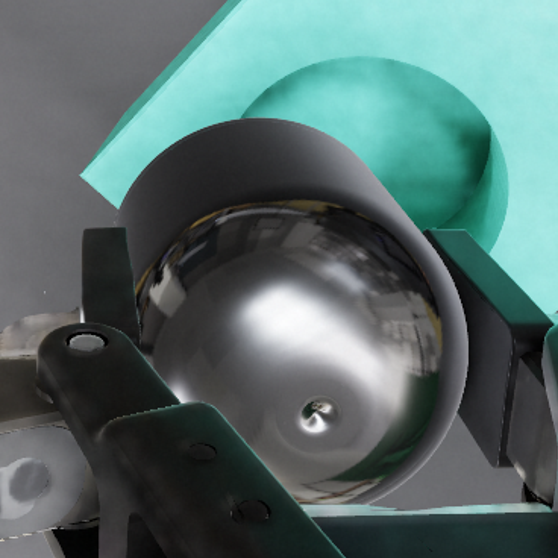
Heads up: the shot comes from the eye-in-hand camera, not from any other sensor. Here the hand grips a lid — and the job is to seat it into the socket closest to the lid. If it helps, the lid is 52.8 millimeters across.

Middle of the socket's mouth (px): (359, 190)
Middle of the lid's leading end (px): (252, 254)
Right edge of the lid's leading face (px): (392, 263)
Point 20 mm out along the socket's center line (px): (358, 235)
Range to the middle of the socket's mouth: 19.8 cm
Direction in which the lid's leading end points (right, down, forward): [-0.02, -0.27, 0.96]
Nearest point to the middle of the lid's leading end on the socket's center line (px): (358, 224)
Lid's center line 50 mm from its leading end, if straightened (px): (212, 415)
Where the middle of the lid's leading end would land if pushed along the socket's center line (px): (260, 219)
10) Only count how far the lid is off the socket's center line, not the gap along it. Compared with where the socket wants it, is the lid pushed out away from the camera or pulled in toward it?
Pushed out
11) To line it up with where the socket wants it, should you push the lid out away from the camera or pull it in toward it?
Pull in
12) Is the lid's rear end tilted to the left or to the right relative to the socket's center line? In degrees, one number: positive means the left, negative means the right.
-15
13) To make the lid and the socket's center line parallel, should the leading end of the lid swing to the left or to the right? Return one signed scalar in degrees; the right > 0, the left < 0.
15
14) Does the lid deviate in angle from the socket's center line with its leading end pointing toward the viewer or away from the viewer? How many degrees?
Away, 4°
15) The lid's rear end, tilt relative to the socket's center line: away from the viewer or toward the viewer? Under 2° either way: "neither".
Toward
